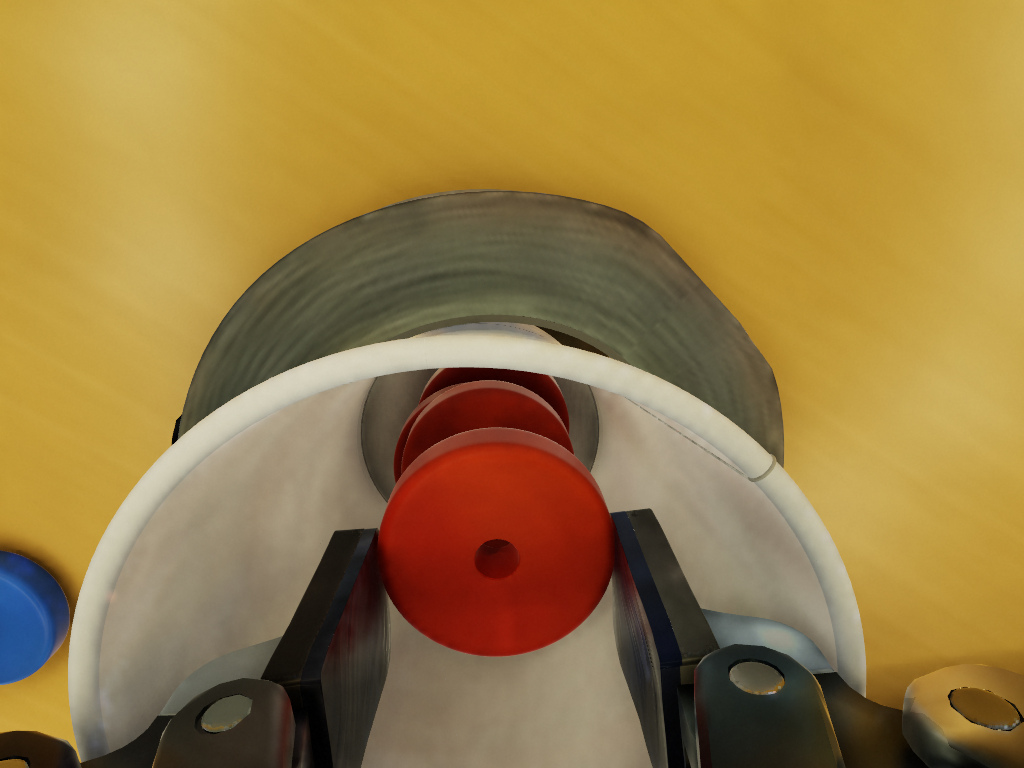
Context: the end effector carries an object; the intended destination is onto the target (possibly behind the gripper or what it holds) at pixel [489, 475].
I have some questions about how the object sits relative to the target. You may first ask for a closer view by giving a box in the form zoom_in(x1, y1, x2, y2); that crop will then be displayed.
zoom_in(300, 230, 720, 650)
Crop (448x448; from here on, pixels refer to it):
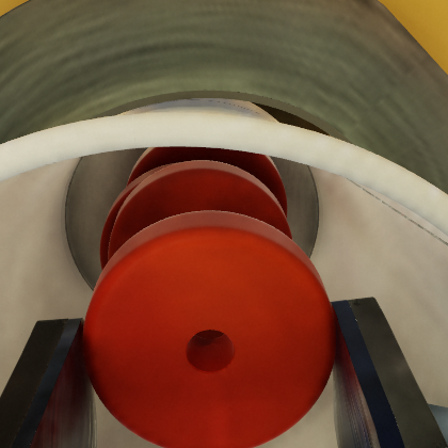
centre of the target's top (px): [201, 261]
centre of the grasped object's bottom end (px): [209, 318]
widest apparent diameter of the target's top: 185 px
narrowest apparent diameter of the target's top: 171 px
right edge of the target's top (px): [294, 259]
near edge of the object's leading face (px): [207, 207]
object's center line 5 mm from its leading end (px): [210, 334]
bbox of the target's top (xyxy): [109, 172, 294, 345]
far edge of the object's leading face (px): [212, 420]
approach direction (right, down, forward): [-0.04, -0.26, 0.97]
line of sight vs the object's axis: 28.0°
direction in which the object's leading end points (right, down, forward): [-0.03, -0.28, 0.96]

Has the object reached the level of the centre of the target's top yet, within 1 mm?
no
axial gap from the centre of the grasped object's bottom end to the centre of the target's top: 0.030 m
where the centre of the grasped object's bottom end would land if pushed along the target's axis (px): [207, 248]
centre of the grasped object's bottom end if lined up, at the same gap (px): [202, 334]

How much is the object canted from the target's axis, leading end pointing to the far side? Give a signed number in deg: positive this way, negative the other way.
-1.3

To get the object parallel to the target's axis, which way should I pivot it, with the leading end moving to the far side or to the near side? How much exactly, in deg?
far side, 1.3°

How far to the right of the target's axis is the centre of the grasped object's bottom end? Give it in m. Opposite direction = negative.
0.001

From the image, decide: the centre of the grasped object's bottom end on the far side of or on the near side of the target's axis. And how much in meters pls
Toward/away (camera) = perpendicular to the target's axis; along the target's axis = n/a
near side, 0.003 m

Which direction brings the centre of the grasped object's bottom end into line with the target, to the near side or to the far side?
far side
